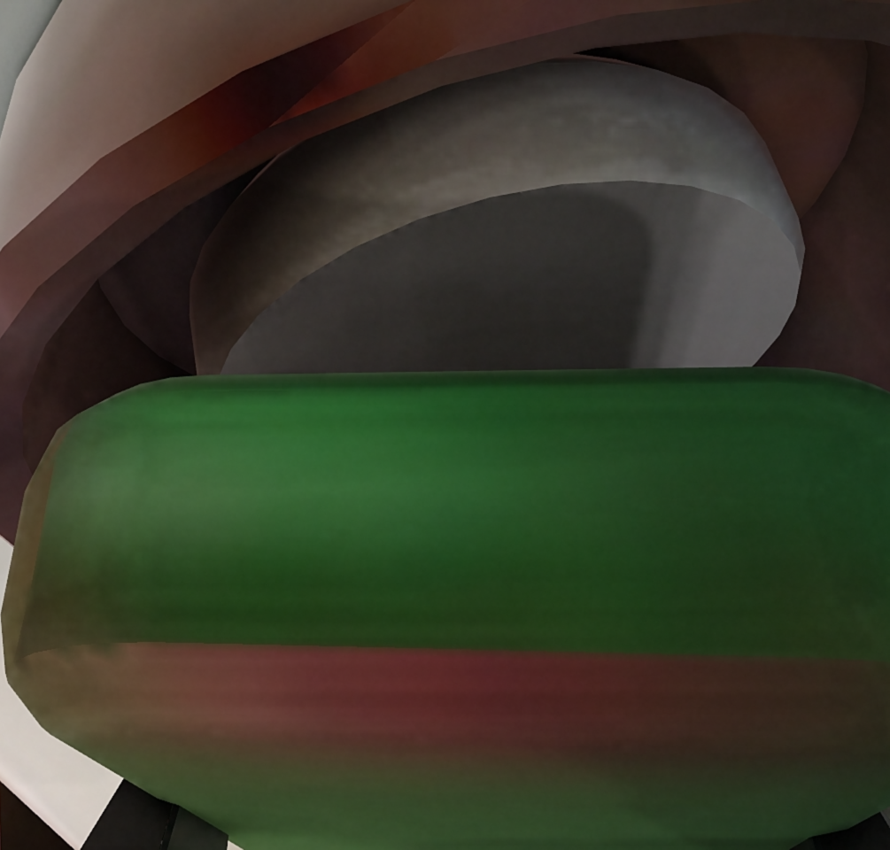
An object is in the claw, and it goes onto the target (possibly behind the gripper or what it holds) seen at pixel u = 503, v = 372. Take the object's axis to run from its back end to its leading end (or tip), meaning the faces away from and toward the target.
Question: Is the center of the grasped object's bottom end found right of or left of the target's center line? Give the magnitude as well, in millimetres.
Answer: left, 6 mm
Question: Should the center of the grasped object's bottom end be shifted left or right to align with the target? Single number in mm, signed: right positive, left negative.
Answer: 6
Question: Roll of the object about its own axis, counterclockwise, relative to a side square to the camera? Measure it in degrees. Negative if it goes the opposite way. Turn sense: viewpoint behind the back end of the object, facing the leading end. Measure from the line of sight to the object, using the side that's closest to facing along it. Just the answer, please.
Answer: 1.0
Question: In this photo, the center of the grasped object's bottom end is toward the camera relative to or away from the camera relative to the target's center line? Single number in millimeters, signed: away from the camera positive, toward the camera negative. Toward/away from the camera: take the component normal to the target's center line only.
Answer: 0
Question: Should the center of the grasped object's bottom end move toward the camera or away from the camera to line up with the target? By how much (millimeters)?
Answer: 0 mm
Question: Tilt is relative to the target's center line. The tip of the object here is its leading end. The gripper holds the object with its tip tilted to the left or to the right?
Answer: The tip is tilted to the right.
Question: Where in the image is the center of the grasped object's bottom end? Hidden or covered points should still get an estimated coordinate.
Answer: (488, 617)
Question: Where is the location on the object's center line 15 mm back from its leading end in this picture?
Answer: (488, 835)
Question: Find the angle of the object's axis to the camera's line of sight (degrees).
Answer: 72.7°
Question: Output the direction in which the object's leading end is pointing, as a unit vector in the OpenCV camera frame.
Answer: [0.06, -0.89, 0.45]
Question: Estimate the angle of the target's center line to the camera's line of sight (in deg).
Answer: 62.5°
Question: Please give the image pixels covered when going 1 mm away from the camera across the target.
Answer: 5.8
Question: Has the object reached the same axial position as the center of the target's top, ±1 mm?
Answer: no
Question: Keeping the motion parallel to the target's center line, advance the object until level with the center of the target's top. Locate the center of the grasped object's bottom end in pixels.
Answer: (435, 390)
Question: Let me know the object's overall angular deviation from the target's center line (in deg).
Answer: 13.0°
